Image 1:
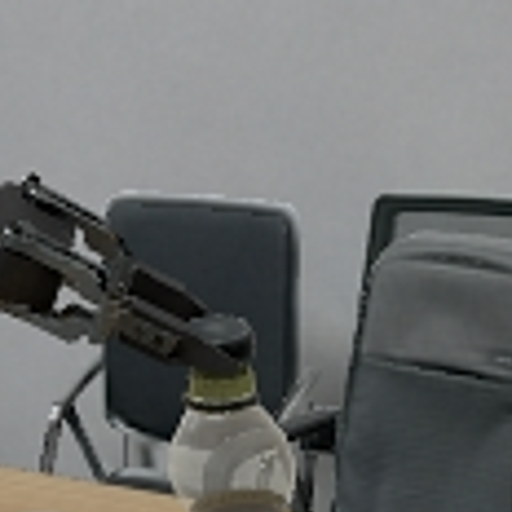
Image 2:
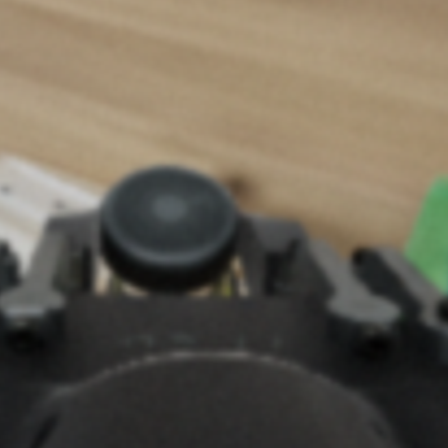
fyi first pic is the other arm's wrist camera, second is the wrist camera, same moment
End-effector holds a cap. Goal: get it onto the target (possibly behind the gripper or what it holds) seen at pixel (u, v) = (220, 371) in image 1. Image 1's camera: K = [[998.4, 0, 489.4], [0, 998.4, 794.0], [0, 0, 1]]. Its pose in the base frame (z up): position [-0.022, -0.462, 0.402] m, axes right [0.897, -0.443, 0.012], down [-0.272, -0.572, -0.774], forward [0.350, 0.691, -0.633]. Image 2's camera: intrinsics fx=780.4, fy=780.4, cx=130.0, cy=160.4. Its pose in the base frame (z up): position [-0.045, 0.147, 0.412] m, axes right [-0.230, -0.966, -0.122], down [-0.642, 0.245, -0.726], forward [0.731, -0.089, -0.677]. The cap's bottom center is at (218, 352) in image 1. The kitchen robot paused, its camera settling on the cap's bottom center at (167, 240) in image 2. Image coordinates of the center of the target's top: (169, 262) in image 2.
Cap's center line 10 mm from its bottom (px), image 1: (215, 333)
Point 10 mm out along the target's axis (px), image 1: (217, 352)
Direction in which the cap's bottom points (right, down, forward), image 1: [-0.04, 0.69, 0.72]
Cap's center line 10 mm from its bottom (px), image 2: (169, 216)
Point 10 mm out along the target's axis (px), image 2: (166, 240)
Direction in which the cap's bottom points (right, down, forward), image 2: [0.00, 0.73, 0.68]
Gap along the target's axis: 10 mm
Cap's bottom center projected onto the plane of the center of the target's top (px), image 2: (170, 262)
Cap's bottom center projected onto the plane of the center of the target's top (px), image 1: (220, 371)
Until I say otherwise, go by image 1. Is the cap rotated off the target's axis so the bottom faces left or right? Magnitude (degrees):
0°
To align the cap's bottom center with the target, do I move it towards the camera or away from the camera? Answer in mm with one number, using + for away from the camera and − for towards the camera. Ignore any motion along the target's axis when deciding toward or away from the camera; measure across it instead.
0
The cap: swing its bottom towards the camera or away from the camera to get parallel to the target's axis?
Towards
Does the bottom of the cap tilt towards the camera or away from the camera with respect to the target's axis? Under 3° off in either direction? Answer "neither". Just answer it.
Away
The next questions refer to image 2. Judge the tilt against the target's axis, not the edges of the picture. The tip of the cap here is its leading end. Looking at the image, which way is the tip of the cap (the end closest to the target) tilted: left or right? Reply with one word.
left
